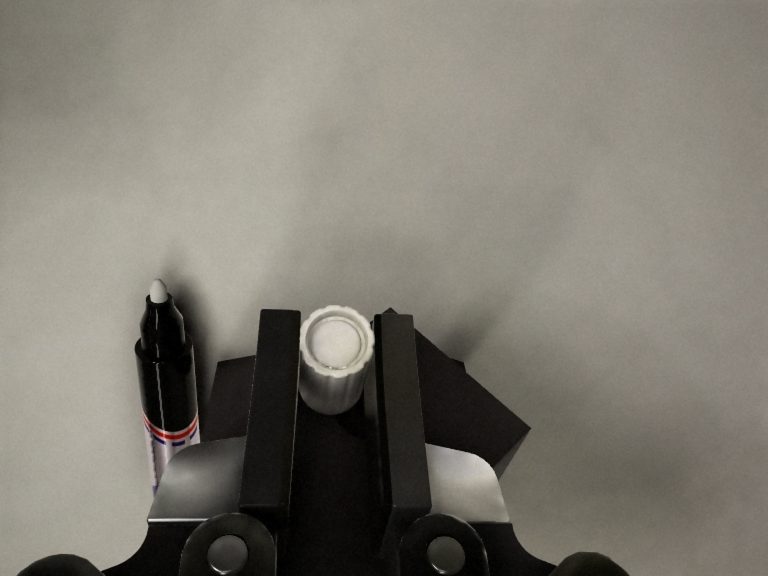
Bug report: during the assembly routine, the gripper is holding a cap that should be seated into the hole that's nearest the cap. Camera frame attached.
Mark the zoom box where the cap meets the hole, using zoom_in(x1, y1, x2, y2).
zoom_in(180, 210, 450, 480)
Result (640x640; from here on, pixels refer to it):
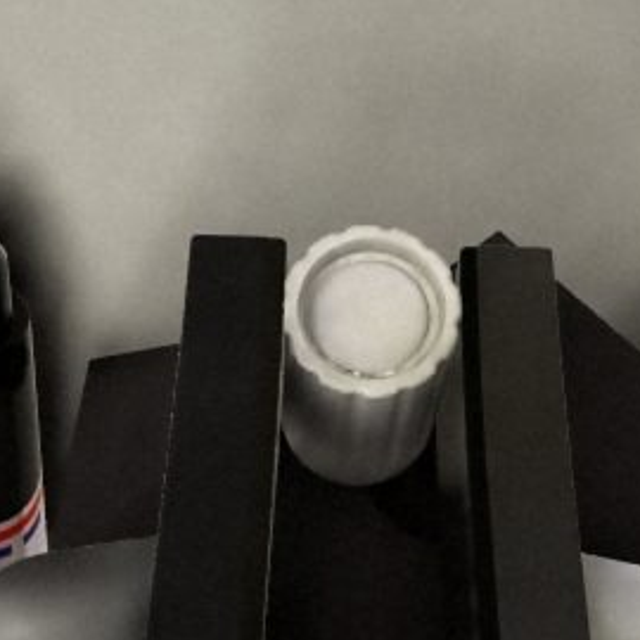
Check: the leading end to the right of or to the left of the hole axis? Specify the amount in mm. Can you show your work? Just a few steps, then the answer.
Leading end at (357, 409), hole at (445, 469)
Gap along the axis ≈ 3.2 mm
Pushed straight in, it lands at (355, 428)
Its miss has a component of 95.4 px to the left
Scale that way ≈ 11.38 px/mm
Offset = 95.4 / 11.38 = 8.4 mm
Answer: left, 8.4 mm
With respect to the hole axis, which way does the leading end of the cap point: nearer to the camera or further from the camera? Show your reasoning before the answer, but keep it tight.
Leading end at (357, 409)
20 mm back along its center line: (367, 339)
If it were straight, that would be at (374, 274)
The difference has a component of 59.7 px nearer to the camera
At about 10.79 px/mm, that's 59.7 / 10.79 = 5.5 mm
Its tail end leans asin(5.5 / 20) = 16° that way, so its leading end points further from the camera
Answer: further
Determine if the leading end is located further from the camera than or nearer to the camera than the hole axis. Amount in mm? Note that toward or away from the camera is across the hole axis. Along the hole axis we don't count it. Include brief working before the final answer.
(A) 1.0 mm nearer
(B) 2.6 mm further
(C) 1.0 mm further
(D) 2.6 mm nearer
Leading end at (357, 409), hole at (445, 469)
Gap along the axis ≈ 3.2 mm
Pushed straight in, it lands at (355, 428)
Its miss has a component of 25.8 px further from the camera
Scale that way ≈ 9.98 px/mm
Offset = 25.8 / 9.98 = 2.6 mm
Answer: B
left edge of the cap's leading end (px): (281, 396)
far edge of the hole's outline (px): (455, 401)
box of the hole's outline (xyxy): [364, 400, 525, 543]
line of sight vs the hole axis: 30°
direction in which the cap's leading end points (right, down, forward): [-0.11, 0.39, 0.91]
